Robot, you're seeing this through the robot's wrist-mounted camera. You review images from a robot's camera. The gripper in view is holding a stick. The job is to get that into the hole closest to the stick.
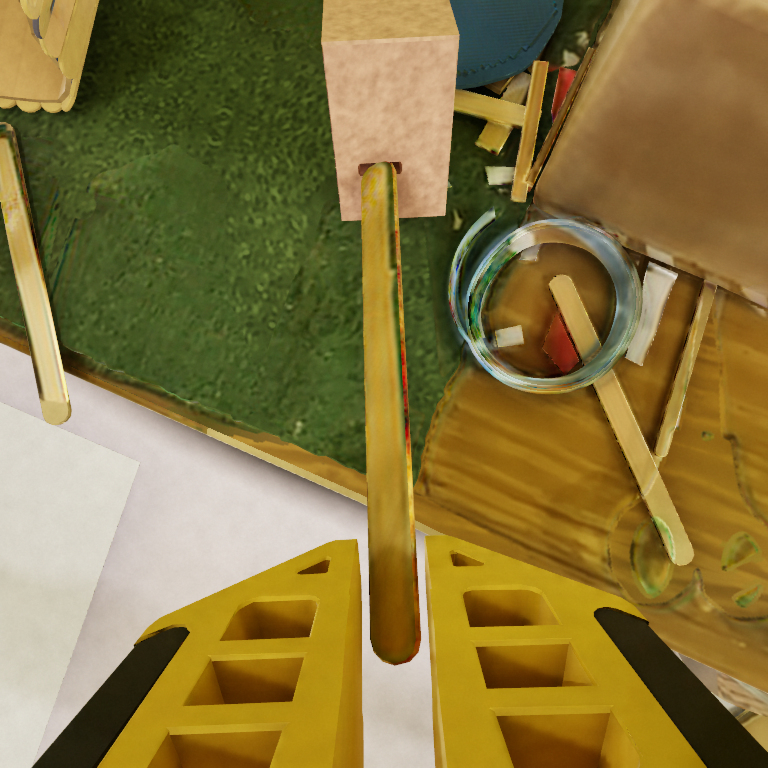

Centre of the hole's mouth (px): (380, 168)
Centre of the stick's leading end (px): (377, 164)
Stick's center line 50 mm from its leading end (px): (384, 338)
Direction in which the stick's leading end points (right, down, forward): [-0.03, -0.93, 0.38]
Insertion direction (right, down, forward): [-0.04, -0.82, 0.58]
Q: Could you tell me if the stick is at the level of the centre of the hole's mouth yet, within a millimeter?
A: Yes
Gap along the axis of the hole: 0.3 mm
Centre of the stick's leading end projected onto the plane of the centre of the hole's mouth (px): (377, 163)
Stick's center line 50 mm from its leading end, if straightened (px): (387, 306)
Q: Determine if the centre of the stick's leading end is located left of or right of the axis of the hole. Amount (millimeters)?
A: Left, 0.5 mm
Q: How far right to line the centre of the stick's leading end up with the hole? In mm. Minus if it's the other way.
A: 0.5
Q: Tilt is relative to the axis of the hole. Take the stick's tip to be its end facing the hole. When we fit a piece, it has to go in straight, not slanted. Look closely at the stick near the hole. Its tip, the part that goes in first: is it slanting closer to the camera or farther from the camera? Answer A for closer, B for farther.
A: A
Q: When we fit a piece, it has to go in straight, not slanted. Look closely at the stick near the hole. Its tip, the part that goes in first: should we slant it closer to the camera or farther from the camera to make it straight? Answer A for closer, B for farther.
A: B
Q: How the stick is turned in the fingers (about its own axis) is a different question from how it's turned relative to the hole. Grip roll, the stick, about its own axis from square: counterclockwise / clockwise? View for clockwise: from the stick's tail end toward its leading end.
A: Counterclockwise
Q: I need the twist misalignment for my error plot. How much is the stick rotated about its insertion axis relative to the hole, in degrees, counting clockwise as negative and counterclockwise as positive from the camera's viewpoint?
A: 27°
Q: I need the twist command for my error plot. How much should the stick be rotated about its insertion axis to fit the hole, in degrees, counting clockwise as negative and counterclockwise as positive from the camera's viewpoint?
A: -27°
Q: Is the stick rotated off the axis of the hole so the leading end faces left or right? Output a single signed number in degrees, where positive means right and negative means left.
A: 1
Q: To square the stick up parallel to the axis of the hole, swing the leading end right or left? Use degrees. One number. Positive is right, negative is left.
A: -1
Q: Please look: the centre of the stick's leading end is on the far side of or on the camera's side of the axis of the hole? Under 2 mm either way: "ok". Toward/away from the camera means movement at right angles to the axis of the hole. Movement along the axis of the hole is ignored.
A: ok
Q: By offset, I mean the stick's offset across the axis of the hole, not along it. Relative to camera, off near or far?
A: Near
